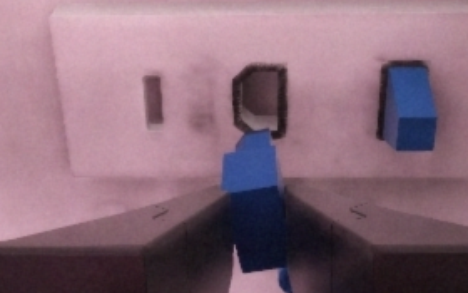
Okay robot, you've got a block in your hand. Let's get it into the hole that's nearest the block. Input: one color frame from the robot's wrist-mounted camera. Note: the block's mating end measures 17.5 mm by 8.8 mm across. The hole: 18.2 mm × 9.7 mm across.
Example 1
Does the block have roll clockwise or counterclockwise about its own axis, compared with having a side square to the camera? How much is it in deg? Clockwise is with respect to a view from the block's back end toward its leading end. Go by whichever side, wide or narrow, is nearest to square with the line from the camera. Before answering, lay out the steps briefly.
Across its leading end, its midline runs from [240, 165] to [276, 158]
Square to the camera, that would run from [239, 162] to [277, 162]
So it's rolled about 11° counterclockwise
Final answer: 11 degrees counterclockwise
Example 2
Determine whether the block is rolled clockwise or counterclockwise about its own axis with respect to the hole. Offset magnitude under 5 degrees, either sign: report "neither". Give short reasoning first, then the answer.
Across its leading end, its midline runs from [240, 165] to [276, 158]
Matched to the hole, that would run from [239, 162] to [277, 161]
So it's rolled about 11° counterclockwise
Final answer: counterclockwise
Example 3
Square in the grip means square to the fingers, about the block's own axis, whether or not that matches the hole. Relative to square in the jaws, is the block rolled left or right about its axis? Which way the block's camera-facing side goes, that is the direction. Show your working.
Across its leading end, its midline runs from [240, 165] to [276, 158]
Square in the fingers, that would run from [239, 162] to [277, 161]
So it's rolled about 11° left
Final answer: left
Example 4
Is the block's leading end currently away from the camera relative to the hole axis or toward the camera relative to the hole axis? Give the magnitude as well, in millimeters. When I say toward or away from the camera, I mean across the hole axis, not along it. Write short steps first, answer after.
Leading end at [258, 162], hole at [260, 102]
Gap along the axis ≈ 22.1 mm
Pushed straight in, it lands at [257, 114]
Its miss has a component of 12.3 px away from the camera
Scale that way ≈ 3.26 px/mm
Offset = 12.3 / 3.26 = 3.8 mm
Final answer: 3.8 mm away
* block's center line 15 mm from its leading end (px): [258, 200]
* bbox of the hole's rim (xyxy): [241, 71, 278, 131]
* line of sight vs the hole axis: 30 degrees
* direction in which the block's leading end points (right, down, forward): [0.05, -0.41, 0.91]
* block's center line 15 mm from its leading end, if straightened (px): [258, 201]
